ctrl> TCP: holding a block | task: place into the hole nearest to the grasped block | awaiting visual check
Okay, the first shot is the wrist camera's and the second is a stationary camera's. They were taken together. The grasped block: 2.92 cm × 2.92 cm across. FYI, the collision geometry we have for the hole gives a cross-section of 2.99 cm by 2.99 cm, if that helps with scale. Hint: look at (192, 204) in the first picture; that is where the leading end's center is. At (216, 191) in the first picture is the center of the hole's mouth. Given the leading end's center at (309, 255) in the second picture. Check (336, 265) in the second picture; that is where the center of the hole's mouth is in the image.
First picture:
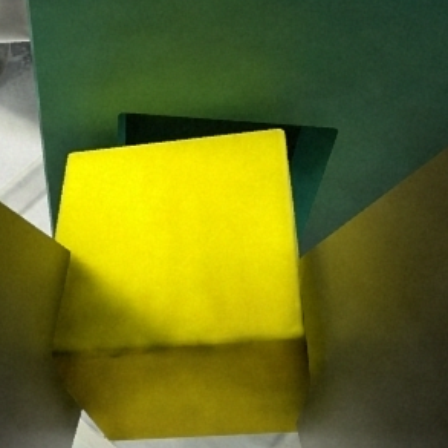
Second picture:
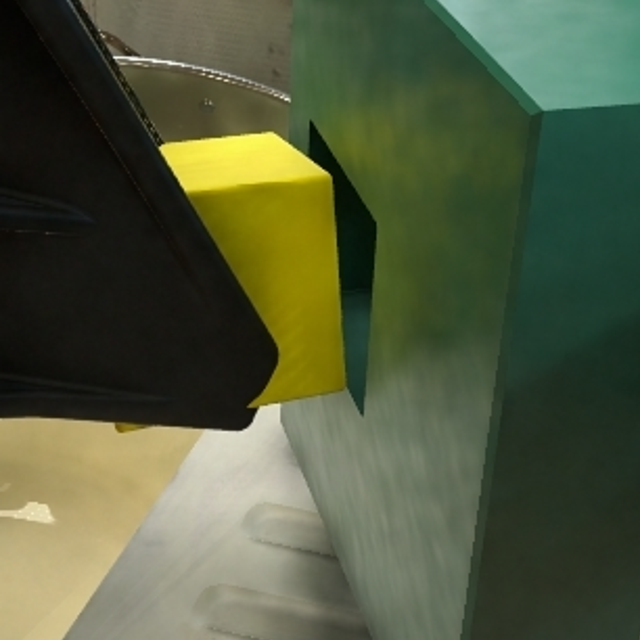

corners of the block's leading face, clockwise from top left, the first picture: (67, 151), (283, 125), (298, 248), (122, 264)
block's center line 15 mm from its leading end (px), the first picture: (191, 294)
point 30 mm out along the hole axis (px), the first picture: (219, 381)
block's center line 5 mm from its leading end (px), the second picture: (273, 260)
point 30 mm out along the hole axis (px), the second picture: (105, 292)
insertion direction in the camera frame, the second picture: [0.91, -0.11, 0.41]
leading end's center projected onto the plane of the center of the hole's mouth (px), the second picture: (328, 253)
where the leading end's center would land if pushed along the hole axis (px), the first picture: (192, 190)
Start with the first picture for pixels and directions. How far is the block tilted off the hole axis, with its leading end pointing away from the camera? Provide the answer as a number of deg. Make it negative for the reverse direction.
-1.8
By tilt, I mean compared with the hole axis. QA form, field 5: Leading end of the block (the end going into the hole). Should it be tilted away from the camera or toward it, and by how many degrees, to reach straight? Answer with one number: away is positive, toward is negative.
1.8°
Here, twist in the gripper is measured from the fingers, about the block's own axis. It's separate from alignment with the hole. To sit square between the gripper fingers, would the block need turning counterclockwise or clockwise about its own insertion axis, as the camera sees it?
Clockwise
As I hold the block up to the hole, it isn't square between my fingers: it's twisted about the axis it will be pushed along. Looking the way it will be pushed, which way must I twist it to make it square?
Clockwise
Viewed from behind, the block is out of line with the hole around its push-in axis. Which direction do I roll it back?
Clockwise
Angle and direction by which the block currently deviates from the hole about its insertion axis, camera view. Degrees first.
15.4° counterclockwise
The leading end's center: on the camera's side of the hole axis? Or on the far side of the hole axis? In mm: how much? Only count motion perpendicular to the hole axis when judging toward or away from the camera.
0.1 mm to the camera's side
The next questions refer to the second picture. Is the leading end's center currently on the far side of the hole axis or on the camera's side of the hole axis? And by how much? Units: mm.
3.2 mm to the far side
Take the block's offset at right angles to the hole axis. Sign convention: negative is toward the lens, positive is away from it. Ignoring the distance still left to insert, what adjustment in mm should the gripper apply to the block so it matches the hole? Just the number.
-3.2
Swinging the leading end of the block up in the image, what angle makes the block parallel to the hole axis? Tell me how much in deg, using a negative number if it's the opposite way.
-1.8
